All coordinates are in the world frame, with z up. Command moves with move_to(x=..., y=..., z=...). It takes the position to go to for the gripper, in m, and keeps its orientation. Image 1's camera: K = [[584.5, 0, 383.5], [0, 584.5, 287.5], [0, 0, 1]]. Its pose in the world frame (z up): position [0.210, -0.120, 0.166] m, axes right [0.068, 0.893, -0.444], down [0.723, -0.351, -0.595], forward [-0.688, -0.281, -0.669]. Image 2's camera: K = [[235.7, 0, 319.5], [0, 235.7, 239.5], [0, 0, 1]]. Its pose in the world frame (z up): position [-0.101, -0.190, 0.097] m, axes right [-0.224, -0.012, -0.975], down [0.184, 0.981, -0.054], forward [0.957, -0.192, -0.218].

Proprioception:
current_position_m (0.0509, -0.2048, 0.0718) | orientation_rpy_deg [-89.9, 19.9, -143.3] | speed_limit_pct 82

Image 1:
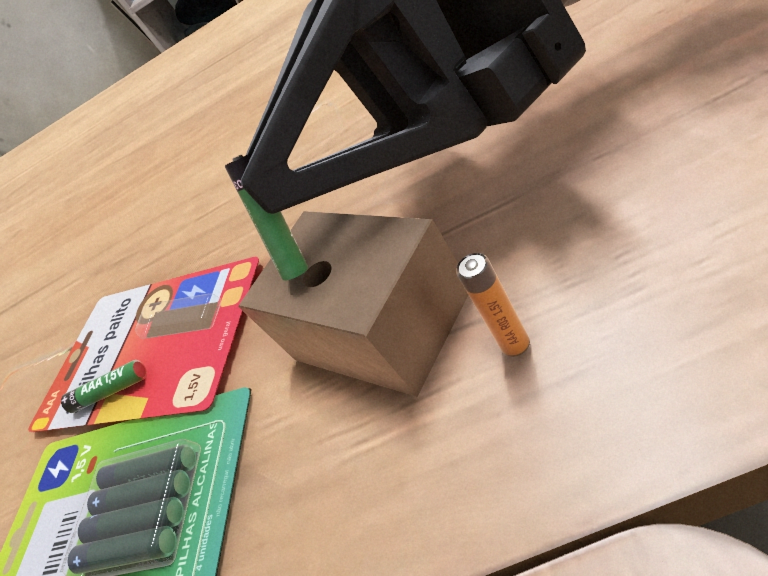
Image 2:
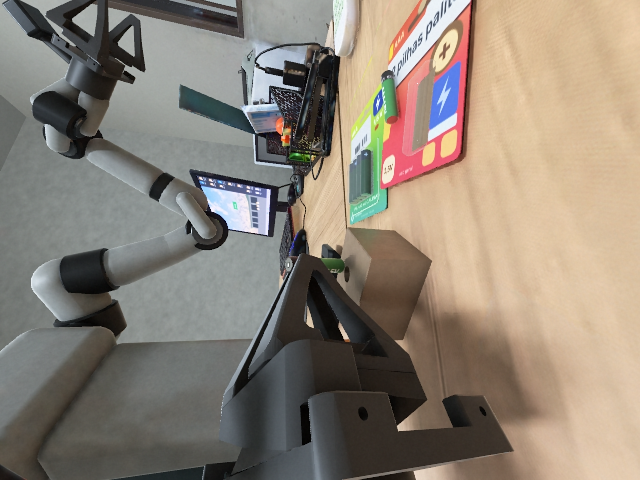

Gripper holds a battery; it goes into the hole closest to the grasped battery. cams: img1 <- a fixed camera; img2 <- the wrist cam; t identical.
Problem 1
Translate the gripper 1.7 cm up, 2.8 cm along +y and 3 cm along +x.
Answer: move_to(x=0.0809, y=-0.1768, z=0.0888)
